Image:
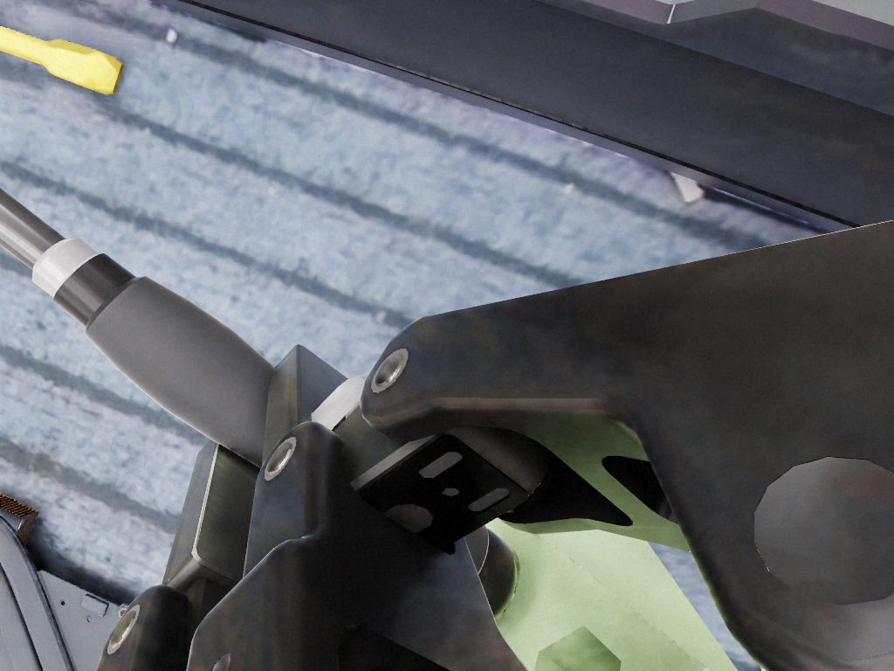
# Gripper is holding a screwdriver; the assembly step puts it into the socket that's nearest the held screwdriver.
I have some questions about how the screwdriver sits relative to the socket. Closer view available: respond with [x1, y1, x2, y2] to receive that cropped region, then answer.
[420, 491, 600, 671]
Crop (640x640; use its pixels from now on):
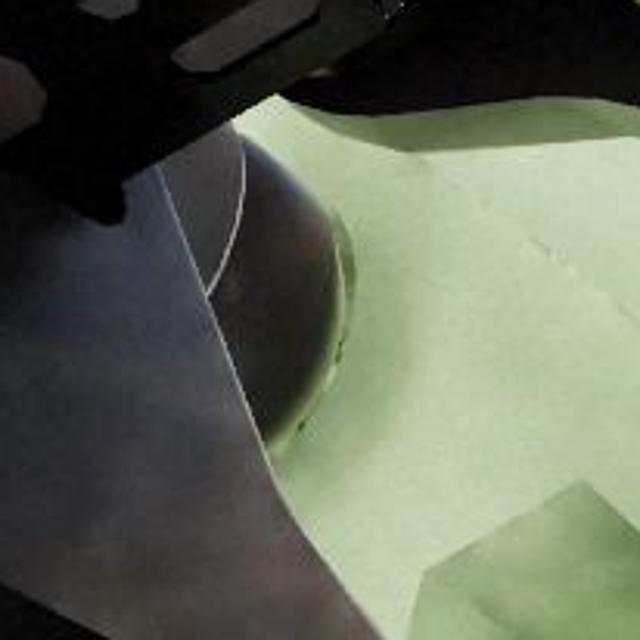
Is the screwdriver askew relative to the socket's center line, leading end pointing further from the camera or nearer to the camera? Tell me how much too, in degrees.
3° nearer
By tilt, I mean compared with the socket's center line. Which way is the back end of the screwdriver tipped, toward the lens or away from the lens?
Away from the lens
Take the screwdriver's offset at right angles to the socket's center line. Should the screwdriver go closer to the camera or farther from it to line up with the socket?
Farther
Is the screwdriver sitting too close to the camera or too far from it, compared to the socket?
Too close
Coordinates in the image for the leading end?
(268, 367)
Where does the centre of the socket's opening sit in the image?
(228, 340)
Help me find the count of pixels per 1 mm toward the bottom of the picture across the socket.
15.7
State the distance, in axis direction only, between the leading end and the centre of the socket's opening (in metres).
0.0020
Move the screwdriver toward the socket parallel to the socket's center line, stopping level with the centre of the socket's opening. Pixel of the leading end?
(290, 383)
